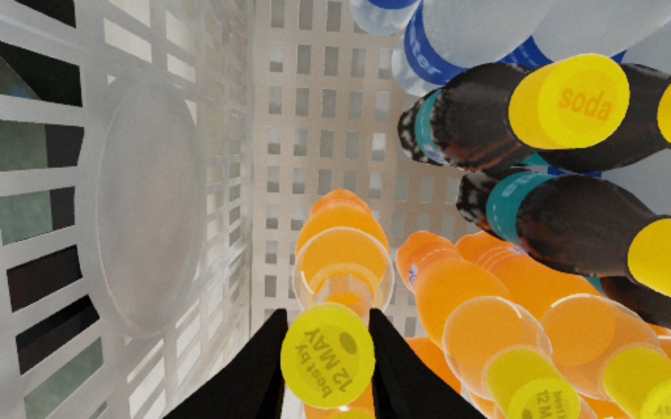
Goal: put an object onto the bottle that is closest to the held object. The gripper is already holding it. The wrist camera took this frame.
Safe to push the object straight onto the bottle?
No. Tilt the object's tail end 21.1 degrees further from the camera, pivoting on its leading end. Shift the object 6.1 mm to the right and 4.9 mm nearer to the camera. Then slide it straight on.
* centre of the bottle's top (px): (345, 318)
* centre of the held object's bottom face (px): (328, 343)
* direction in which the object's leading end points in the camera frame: [-0.02, 0.18, 0.98]
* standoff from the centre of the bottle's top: 8.1 mm
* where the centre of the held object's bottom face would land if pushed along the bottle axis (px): (328, 330)
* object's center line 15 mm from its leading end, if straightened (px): (326, 373)
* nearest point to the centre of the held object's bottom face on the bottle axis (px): (345, 330)
